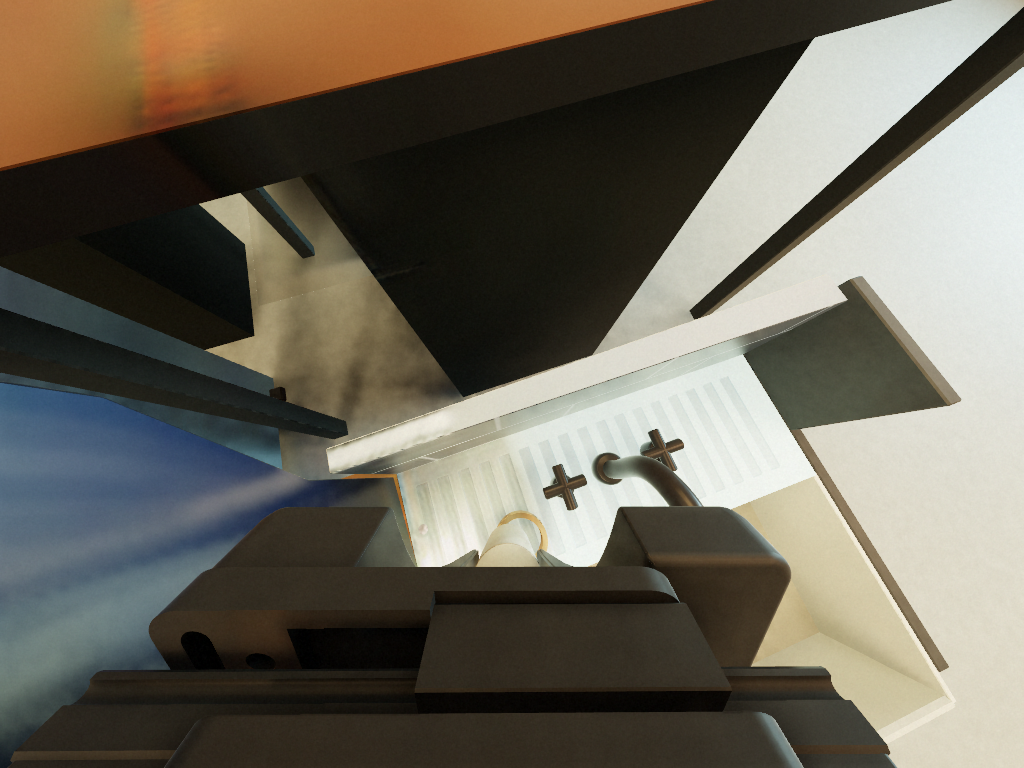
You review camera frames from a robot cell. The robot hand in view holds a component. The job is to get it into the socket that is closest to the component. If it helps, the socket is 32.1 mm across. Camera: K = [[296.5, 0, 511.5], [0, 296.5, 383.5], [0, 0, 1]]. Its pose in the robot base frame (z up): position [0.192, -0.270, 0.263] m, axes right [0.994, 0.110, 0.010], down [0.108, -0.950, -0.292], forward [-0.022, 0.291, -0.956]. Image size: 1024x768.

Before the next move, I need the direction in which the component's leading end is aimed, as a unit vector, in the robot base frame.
[0.01, -0.06, -1.00]
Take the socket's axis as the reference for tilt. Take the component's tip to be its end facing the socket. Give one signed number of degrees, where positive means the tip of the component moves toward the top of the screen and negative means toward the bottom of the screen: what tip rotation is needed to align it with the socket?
3
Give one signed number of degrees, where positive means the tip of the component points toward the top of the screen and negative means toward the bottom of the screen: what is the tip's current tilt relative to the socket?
-3
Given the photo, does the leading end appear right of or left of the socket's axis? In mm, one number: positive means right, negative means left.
-9.6
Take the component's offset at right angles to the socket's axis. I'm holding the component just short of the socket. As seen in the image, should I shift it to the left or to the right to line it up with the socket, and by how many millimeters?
To the right, 9.6 mm
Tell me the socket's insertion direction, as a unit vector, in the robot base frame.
[0.00, 0.00, -1.00]
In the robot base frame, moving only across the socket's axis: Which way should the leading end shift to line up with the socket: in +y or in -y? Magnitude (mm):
+y, 0.4 mm
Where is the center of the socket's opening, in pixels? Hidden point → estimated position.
(521, 541)
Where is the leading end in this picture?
(508, 547)
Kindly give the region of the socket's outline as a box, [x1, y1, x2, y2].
[499, 518, 542, 565]
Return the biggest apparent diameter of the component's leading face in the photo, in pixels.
48 px
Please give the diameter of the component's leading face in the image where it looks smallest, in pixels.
43 px
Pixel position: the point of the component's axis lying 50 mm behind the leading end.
(508, 563)
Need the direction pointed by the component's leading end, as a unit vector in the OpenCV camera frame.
[-0.01, 0.35, 0.94]
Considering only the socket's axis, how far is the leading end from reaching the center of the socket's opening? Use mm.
Unclear from nearly end-on: probably 5 to 31 mm. A look from the side would help.
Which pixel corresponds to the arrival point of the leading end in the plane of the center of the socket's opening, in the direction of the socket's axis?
(508, 540)
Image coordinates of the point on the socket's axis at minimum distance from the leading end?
(522, 548)
